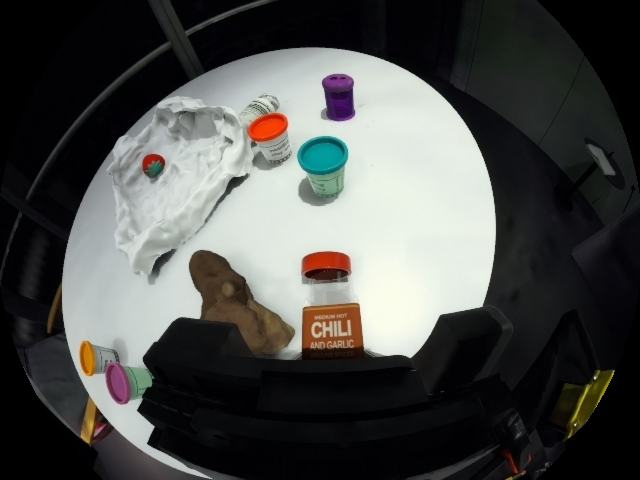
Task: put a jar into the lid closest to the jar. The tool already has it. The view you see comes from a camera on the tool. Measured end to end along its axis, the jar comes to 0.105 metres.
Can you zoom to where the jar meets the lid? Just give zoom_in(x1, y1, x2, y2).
zoom_in(260, 230, 410, 380)
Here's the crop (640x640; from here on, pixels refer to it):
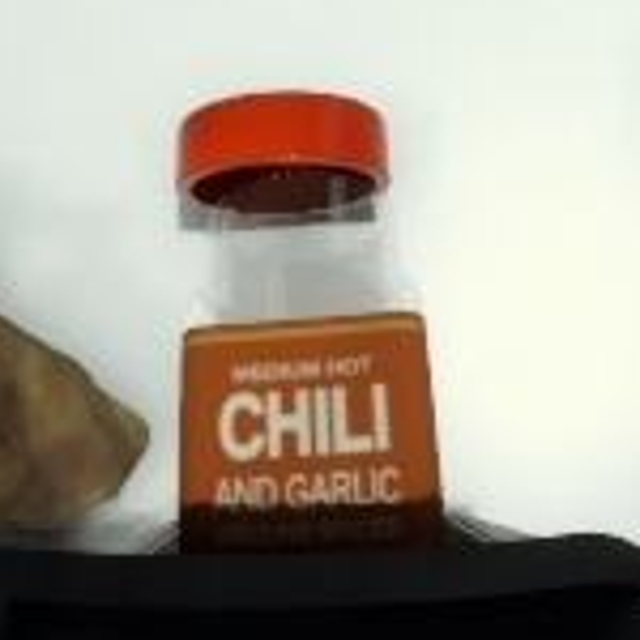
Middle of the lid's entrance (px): [283, 189]
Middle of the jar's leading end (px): [303, 222]
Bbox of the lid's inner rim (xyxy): [188, 162, 377, 211]
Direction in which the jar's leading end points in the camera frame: [-0.01, -0.76, 0.65]
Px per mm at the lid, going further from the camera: 1.3
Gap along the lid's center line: 6.9 mm
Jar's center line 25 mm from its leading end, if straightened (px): [307, 344]
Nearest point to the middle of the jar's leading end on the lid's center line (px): [284, 222]
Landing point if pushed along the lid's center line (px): [302, 189]

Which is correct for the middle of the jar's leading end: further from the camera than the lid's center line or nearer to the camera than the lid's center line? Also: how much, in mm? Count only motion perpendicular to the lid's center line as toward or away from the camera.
Can't tell exactly from this view: somewhere between 5.0 mm nearer and 9.0 mm further. A closer look or another angle would help.

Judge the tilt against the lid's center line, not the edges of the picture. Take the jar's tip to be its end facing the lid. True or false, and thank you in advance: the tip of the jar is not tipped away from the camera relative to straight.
False

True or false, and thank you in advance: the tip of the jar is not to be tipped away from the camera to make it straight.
True

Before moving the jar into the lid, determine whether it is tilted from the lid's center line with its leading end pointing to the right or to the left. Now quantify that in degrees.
0°
